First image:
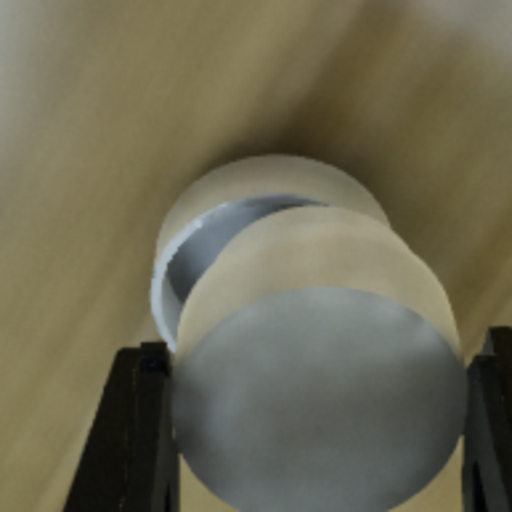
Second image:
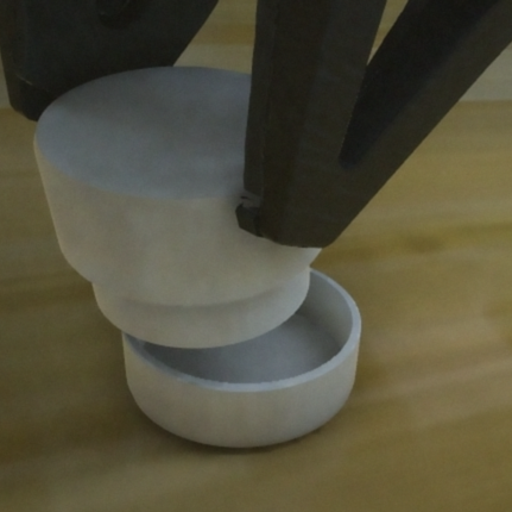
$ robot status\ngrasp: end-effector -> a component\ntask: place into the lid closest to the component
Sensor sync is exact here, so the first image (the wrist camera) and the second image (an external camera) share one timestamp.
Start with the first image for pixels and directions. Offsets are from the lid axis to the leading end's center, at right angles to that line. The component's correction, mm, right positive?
-5.0 mm
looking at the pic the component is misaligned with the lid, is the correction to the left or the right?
to the left
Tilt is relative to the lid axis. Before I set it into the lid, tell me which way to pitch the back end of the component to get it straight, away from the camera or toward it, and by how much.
Away from the camera by 6.1°
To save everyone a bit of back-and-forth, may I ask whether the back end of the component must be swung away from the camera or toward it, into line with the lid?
Away
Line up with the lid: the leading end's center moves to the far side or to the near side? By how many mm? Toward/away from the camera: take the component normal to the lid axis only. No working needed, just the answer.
Far side, 2.8 mm
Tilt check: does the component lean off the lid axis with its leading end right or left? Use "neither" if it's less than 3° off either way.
neither
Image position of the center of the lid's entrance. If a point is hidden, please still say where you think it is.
[277, 300]
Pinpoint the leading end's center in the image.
[316, 304]
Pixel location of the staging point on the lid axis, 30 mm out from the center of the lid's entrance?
[279, 460]
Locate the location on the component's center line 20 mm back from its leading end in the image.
[320, 394]
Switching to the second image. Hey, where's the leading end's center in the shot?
[205, 278]
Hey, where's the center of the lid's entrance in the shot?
[246, 313]
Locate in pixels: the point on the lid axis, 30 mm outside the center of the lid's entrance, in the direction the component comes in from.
[249, 116]
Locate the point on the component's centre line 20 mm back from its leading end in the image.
[190, 151]
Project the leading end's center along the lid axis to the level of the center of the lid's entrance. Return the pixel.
[206, 307]
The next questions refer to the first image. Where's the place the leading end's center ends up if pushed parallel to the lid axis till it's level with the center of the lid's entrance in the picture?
[314, 282]
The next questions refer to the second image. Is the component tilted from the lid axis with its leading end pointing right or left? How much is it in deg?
Right, 4.0°
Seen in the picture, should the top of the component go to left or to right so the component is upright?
right
